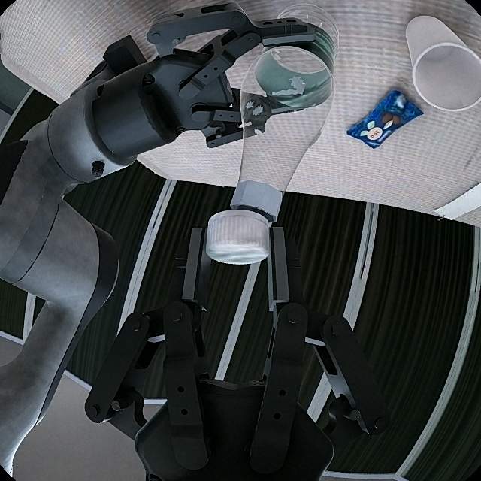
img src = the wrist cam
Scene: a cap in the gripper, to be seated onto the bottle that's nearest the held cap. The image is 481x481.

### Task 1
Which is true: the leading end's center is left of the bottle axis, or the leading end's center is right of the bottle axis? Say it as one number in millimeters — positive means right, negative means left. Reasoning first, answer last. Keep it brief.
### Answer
Leading end at (238, 224), bottle at (253, 214)
Gap along the axis ≈ 7.8 mm
Pushed straight on, it lands at (242, 211)
Its miss has a component of 11.0 px left
Scale that way ≈ 1.9 px/mm
Offset = 11.0 / 1.9 = 5.8 mm
Answer: -5.8
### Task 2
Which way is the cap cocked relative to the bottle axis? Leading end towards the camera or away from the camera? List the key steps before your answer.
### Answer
If it were straight, the cap would be seen about 77° from end-on
It's seen about 63° from end-on
Its rear end leans 77 - 63 = 14° towards the camera, so its leading end points away from the camera
Answer: away
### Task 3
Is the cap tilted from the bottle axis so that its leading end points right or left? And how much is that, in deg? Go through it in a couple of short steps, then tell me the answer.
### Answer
Leading end at (238, 224)
10 mm back along its center line: (238, 242)
If it were straight, that would be at (232, 243)
The difference has a component of 4.9 px right
At about 1.97 px/mm, that's 4.9 / 1.97 = 2.5 mm
Its rear end leans asin(2.5 / 10) = 14° that way, so its leading end points left
Answer: 14° left
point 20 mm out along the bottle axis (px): (242, 250)
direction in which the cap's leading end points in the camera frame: [0.02, -0.92, 0.39]
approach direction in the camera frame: [0.29, -0.94, 0.16]
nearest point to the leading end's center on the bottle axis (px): (249, 227)
